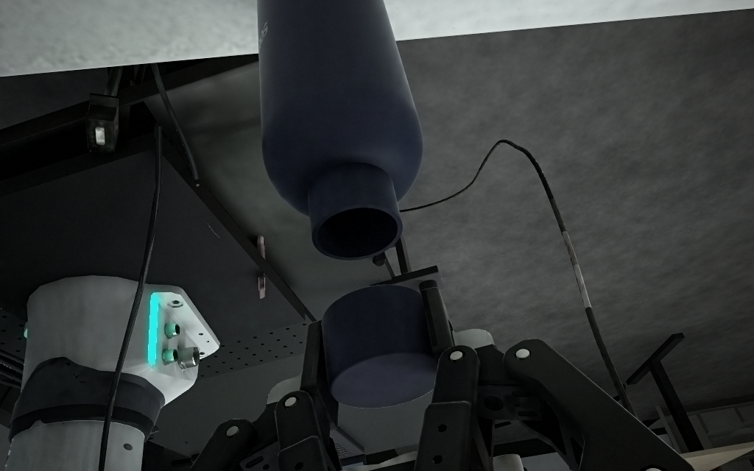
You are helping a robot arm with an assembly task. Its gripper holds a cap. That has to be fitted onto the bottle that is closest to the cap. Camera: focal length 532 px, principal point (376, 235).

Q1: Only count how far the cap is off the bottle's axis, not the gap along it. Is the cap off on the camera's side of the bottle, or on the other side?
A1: the other side
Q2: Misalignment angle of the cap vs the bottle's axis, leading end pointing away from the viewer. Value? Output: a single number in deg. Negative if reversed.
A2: 5
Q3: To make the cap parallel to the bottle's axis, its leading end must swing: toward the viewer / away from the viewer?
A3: Toward
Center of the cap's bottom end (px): (375, 316)
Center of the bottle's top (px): (357, 234)
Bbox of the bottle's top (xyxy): [311, 204, 402, 260]
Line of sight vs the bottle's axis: 53 degrees
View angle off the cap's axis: 58 degrees
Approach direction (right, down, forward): [-0.15, -0.79, 0.59]
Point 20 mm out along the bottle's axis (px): (364, 276)
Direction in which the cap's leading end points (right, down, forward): [-0.16, -0.74, 0.65]
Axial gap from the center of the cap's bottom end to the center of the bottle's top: 30 mm
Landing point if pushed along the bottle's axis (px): (365, 253)
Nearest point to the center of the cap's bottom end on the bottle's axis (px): (368, 298)
